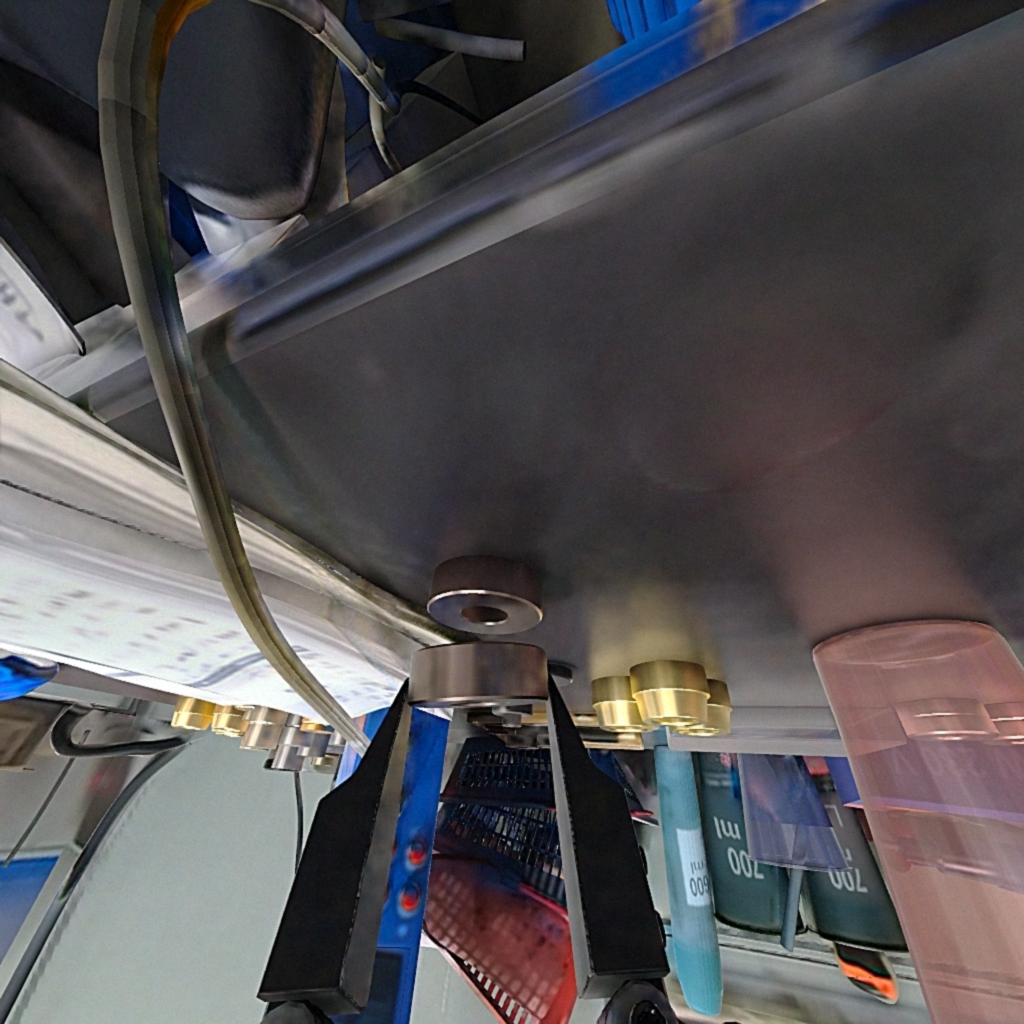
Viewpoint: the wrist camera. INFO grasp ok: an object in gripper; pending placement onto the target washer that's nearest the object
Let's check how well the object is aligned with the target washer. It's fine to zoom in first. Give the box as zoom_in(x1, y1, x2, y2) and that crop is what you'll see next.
zoom_in(400, 500, 670, 770)
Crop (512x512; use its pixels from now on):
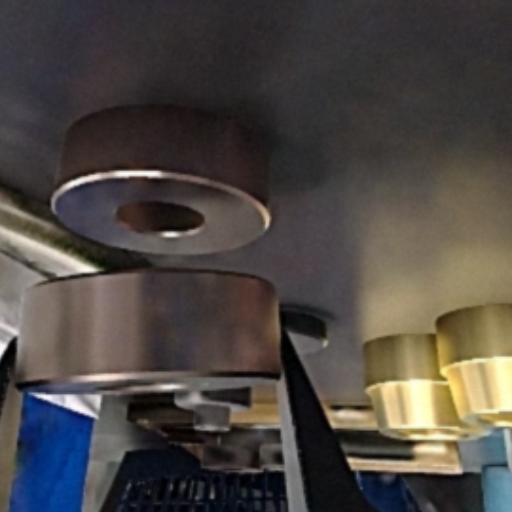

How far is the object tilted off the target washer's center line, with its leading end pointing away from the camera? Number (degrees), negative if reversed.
-6

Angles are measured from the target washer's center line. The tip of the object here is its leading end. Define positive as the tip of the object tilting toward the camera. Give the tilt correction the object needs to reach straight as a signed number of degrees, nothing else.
-6
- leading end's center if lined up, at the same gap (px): [150, 309]

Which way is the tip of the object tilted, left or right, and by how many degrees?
Left, 6 degrees
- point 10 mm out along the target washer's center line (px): [154, 275]
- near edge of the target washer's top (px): [164, 175]
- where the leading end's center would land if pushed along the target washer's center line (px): [160, 196]

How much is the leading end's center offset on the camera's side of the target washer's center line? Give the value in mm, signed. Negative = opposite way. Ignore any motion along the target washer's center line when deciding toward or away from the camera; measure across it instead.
11.0
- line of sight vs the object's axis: 81 degrees
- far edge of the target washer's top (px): [156, 254]
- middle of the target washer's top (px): [160, 219]
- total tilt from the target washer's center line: 9 degrees
